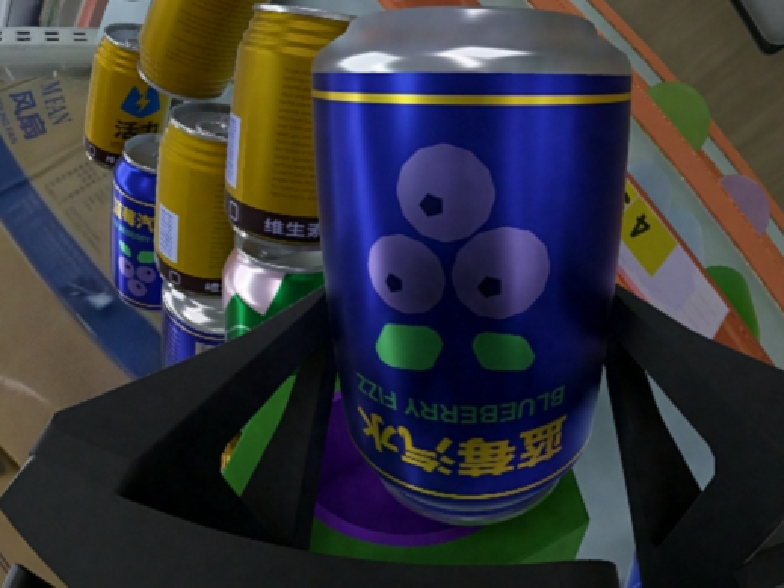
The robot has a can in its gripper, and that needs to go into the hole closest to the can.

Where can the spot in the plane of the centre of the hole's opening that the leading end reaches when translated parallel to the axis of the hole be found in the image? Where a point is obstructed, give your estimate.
[468, 468]
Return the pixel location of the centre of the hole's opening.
[403, 450]
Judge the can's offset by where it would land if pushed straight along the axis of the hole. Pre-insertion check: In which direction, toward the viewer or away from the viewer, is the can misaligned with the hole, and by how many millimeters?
Toward the viewer, 6 mm
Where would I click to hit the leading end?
[469, 453]
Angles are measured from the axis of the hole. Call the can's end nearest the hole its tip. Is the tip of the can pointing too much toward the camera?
No
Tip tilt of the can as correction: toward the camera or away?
As correction, the tip should be tilted 3° toward the camera.
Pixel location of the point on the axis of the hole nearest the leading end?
[403, 435]
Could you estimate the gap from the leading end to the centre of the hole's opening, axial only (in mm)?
7 mm
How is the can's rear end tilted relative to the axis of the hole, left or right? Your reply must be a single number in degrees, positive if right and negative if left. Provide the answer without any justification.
-4
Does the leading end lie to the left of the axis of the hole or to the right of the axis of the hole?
Right
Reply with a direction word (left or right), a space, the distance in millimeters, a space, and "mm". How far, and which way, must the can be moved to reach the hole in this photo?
left 20 mm
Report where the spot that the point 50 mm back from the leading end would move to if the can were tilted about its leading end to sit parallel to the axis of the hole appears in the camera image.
[485, 307]
